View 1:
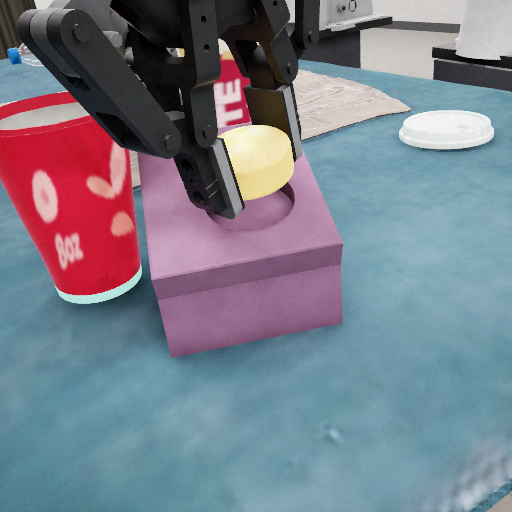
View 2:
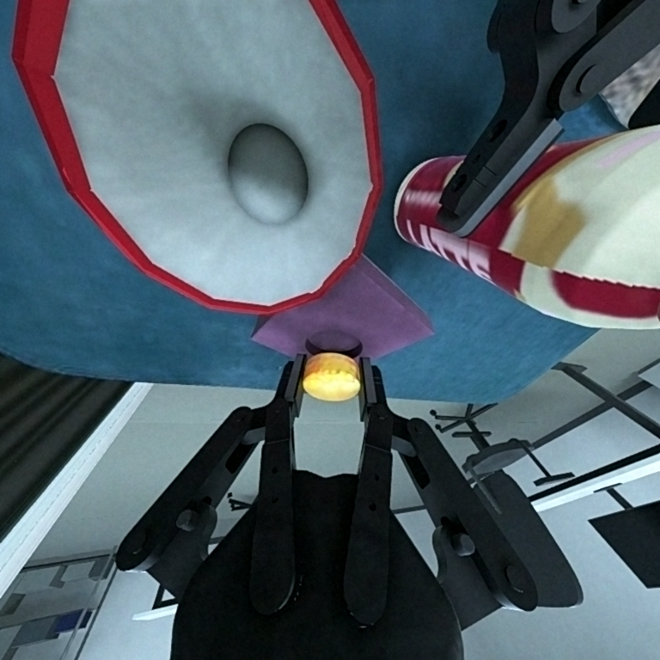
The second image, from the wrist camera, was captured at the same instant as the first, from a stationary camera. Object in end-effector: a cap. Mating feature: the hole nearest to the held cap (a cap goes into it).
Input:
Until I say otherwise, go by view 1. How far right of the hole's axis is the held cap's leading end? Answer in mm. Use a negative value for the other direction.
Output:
+2.2
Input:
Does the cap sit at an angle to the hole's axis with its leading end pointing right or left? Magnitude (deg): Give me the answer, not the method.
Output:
right, 7 degrees
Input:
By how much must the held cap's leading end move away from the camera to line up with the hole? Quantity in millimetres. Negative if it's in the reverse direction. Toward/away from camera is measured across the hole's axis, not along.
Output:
+2.3
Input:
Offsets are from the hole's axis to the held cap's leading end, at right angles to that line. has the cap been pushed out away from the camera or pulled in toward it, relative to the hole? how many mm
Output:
pulled in toward the camera, 2.3 mm
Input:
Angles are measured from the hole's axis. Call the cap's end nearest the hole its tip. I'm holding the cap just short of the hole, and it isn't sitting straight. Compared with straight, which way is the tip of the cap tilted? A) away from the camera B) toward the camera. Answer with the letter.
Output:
B
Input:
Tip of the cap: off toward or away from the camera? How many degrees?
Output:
Toward, 7°
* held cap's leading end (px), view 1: [252, 177]
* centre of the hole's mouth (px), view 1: [249, 198]
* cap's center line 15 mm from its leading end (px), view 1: [246, 149]
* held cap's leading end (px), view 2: [331, 368]
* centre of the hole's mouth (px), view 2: [333, 347]
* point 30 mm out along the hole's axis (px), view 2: [330, 385]
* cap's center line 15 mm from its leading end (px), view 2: [330, 386]
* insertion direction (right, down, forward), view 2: [0.07, -0.79, 0.61]
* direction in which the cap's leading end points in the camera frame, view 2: [0.06, -0.67, 0.74]
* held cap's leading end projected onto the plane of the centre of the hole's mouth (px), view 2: [333, 349]
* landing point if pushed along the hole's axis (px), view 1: [254, 201]
